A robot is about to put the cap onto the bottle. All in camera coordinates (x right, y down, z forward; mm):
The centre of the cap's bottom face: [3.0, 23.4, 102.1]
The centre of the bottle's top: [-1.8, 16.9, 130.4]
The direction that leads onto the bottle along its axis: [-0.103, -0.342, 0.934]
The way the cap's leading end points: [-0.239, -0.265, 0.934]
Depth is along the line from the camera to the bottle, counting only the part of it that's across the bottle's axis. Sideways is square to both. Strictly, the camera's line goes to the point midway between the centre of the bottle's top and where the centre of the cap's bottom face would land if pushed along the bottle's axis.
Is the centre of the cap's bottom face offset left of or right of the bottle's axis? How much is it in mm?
2.5 mm right
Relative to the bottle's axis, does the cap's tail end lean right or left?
right
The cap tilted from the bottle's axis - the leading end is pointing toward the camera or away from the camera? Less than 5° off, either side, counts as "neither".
neither
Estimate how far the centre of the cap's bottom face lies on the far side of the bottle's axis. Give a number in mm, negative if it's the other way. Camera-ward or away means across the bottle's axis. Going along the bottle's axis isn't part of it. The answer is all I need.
-3.2
